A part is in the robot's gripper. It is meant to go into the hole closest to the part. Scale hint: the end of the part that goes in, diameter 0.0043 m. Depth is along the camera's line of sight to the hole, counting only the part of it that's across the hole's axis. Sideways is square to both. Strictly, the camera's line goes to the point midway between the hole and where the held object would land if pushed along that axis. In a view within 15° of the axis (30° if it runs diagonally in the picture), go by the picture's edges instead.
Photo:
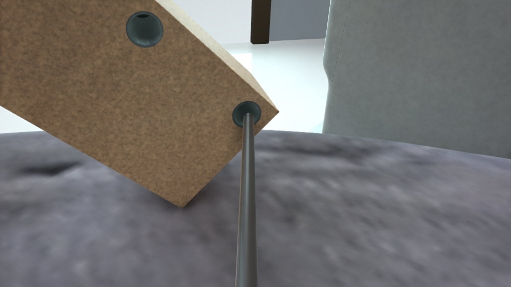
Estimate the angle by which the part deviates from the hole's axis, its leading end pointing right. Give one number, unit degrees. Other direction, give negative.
13

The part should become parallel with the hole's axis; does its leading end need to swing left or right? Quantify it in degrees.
13° left

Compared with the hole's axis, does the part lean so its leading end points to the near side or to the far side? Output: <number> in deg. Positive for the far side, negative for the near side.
7

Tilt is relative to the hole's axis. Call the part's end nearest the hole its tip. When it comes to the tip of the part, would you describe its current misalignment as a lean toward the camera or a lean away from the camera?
Away

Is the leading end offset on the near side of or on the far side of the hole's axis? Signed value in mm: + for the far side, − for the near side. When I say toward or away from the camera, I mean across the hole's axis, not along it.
0.6

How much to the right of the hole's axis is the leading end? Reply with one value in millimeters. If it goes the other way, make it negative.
0.3
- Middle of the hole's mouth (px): (246, 114)
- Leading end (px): (248, 116)
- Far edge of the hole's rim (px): (252, 124)
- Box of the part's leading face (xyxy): [243, 111, 253, 120]
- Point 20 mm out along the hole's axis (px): (261, 140)
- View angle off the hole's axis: 30°
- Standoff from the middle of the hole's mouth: 0.7 mm
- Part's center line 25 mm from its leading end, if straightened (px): (267, 149)
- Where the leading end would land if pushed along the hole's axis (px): (248, 115)
